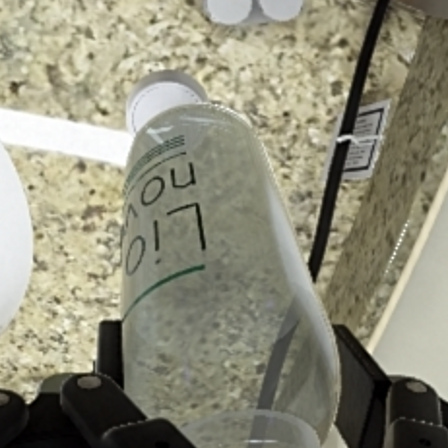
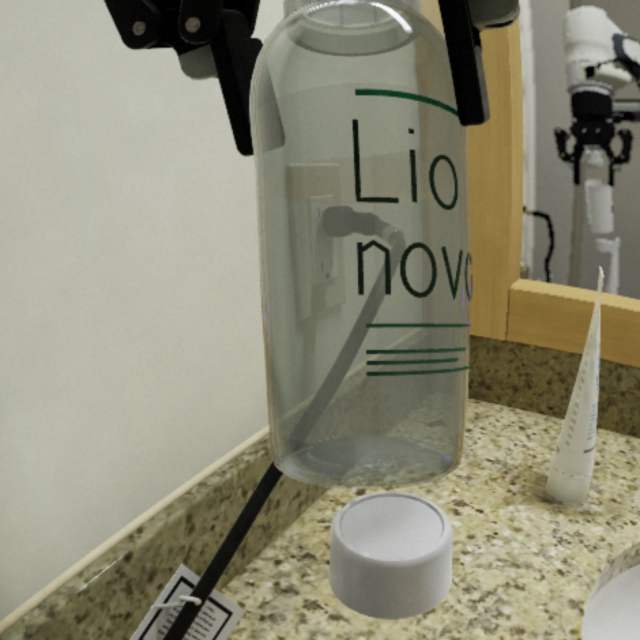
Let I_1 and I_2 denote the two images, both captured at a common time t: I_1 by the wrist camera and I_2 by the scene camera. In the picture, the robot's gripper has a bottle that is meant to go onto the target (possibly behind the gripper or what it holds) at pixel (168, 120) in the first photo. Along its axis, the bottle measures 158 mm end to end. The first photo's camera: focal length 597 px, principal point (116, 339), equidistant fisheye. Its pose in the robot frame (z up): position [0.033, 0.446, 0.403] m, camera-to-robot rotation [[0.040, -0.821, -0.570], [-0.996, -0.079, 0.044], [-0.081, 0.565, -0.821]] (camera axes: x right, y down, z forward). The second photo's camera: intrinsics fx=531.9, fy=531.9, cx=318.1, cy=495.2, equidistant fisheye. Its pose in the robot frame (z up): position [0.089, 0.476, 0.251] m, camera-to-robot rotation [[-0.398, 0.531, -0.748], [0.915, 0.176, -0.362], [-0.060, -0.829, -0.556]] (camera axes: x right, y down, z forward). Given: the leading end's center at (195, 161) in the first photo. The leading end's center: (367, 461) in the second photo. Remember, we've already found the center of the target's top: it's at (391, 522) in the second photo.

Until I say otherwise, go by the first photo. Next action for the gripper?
Swing the bottle's tail end 2° to the left and 15° nearer to the camera, pivoting on its leading end. Shift the bottle 9.7 mm to the left and 15.8 mm nearer to the camera. Then guide it straight on.
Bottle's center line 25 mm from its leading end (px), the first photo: (201, 197)
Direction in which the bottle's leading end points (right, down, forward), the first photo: [0.01, -0.75, 0.66]
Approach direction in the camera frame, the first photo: [0.08, -0.57, 0.82]
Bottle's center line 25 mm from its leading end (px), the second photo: (366, 376)
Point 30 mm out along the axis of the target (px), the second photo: (393, 424)
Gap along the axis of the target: 9.4 mm
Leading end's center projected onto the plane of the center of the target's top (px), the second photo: (367, 488)
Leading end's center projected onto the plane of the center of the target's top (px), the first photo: (194, 155)
